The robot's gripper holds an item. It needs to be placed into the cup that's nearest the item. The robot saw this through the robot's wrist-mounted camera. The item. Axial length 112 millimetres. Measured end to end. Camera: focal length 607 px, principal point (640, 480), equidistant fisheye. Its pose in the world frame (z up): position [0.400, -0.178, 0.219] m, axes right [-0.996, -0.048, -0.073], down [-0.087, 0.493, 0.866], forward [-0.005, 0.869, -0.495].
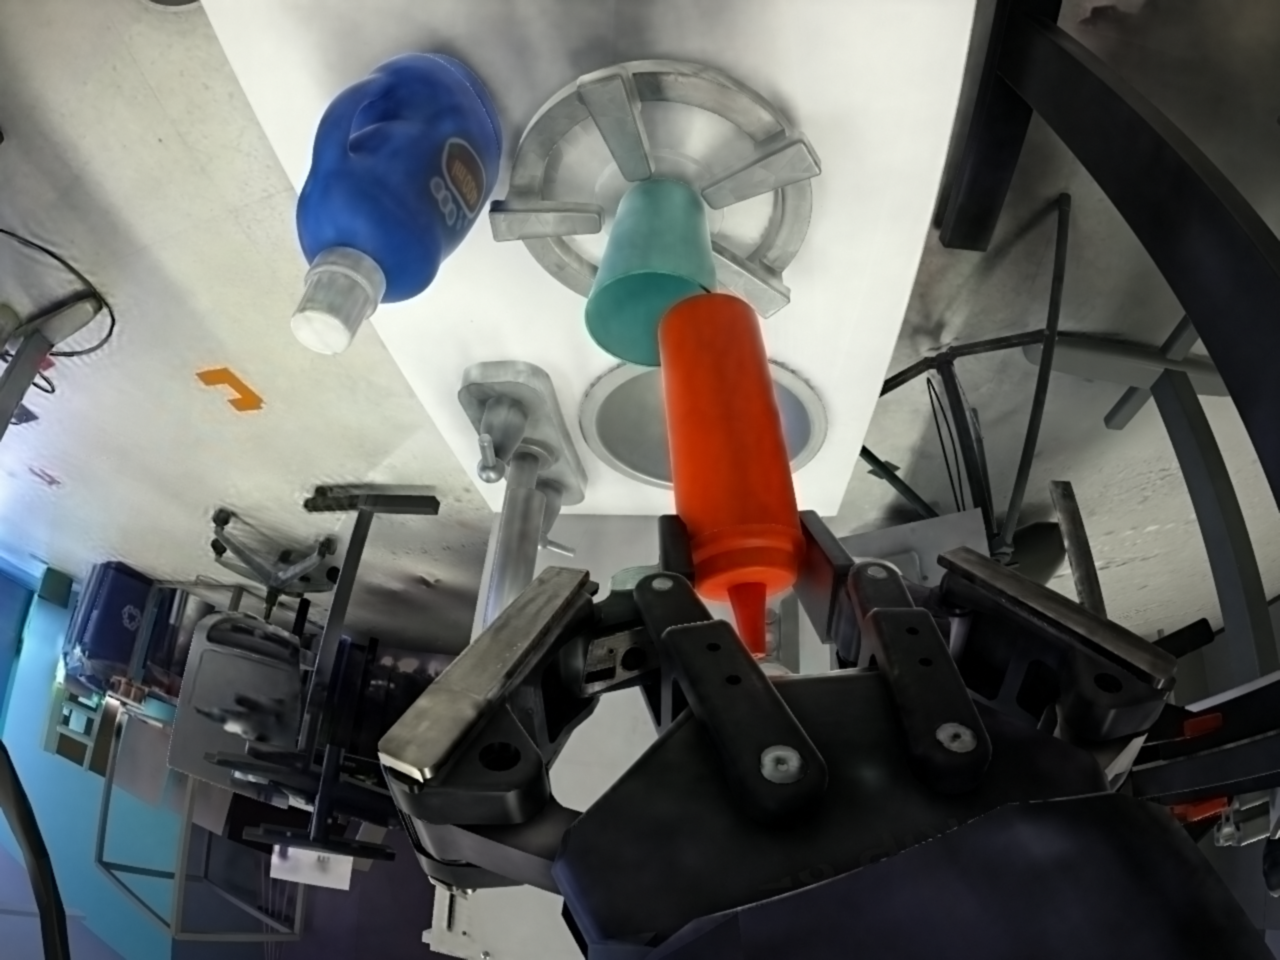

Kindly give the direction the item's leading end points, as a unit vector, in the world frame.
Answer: [0.12, 0.00, -0.99]
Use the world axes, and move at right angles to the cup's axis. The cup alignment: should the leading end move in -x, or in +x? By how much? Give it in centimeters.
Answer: +x, 1.9 cm
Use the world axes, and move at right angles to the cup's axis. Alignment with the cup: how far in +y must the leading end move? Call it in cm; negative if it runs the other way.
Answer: 0.2
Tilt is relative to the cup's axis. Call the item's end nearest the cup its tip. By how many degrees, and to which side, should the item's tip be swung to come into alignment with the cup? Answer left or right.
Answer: 7 degrees, right
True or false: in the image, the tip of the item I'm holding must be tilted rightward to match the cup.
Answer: True
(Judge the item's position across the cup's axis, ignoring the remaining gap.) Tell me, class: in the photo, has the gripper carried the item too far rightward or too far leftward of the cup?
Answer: It has carried it too far rightward.
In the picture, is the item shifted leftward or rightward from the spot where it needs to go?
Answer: It's shifted rightward.
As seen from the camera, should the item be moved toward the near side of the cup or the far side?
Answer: far
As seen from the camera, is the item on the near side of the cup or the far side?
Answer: near
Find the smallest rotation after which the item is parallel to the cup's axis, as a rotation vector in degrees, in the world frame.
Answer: [0, 7, 0]
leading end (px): (708, 328)
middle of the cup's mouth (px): (653, 322)
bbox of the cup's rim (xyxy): [588, 272, 720, 365]
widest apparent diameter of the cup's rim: 133 px
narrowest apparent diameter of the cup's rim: 92 px
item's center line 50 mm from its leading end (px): (727, 450)
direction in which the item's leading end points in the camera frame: [-0.05, -0.87, 0.49]
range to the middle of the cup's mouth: 21.3 cm
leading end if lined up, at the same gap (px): (653, 327)
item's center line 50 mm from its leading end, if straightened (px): (707, 449)
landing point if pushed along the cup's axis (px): (708, 323)
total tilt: 7°
